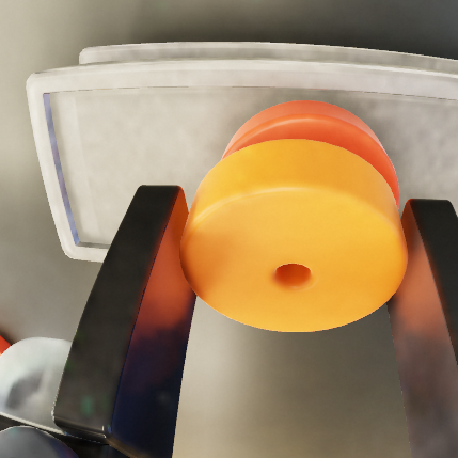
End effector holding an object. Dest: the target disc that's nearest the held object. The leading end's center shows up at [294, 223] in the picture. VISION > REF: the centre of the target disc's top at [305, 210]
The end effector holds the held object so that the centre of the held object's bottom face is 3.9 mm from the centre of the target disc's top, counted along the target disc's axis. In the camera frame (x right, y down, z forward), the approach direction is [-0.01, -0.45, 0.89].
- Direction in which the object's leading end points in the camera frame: [-0.01, -0.64, 0.77]
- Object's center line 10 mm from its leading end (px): [293, 270]
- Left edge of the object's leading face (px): [194, 221]
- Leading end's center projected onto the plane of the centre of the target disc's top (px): [294, 211]
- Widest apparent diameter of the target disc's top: 191 px
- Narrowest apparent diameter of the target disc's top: 167 px
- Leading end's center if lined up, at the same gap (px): [305, 221]
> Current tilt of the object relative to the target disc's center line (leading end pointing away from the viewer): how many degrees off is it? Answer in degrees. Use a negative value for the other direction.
-13
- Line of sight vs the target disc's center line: 30°
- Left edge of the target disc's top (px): [209, 209]
